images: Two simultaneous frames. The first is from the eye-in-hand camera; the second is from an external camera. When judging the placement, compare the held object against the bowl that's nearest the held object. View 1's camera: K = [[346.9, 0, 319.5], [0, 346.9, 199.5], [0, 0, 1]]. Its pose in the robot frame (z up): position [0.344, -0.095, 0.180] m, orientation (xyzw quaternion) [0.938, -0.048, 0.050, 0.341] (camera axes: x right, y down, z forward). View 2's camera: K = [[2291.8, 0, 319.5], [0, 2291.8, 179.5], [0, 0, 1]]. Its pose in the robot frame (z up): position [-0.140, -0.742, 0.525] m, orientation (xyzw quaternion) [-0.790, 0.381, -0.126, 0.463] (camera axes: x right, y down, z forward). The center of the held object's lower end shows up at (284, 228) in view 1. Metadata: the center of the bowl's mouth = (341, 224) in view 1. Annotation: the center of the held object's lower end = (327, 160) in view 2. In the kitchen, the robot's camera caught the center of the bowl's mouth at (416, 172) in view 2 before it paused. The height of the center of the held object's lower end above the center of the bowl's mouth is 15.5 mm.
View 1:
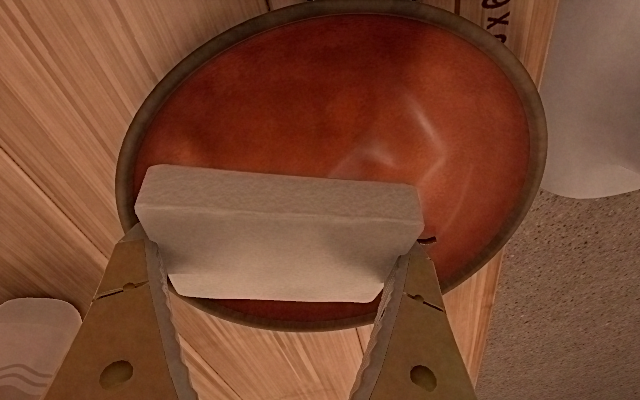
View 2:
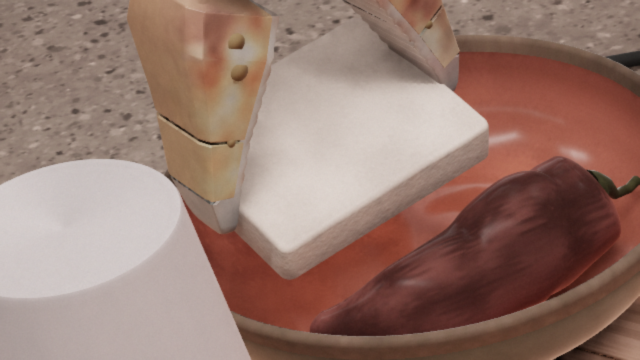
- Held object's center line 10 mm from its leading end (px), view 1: (283, 249)
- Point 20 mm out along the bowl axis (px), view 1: (349, 254)
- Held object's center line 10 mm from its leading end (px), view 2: (325, 142)
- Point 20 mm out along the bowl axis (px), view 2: (409, 128)
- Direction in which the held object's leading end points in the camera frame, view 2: [0.05, 0.67, 0.74]
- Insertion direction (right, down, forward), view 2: [0.15, 0.83, 0.54]
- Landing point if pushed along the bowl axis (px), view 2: (333, 194)
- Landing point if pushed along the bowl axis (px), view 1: (283, 205)
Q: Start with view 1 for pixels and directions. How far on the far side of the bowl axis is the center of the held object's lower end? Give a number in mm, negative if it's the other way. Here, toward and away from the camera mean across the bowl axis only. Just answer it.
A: -19
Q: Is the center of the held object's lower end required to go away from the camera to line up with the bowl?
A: Yes
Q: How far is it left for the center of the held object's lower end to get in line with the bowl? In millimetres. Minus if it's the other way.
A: -26
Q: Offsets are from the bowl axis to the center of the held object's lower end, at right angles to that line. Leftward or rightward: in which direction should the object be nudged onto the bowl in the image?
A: Rightward
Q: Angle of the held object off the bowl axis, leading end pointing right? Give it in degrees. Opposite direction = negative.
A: 7.7
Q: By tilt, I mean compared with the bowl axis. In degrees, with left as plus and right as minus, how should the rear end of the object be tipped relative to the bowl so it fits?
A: -7.7°
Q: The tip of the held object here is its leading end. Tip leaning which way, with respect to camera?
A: Toward the camera.
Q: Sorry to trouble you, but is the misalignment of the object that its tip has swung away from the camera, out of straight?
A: No
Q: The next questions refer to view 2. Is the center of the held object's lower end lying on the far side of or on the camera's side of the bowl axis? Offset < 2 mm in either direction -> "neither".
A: Camera's side
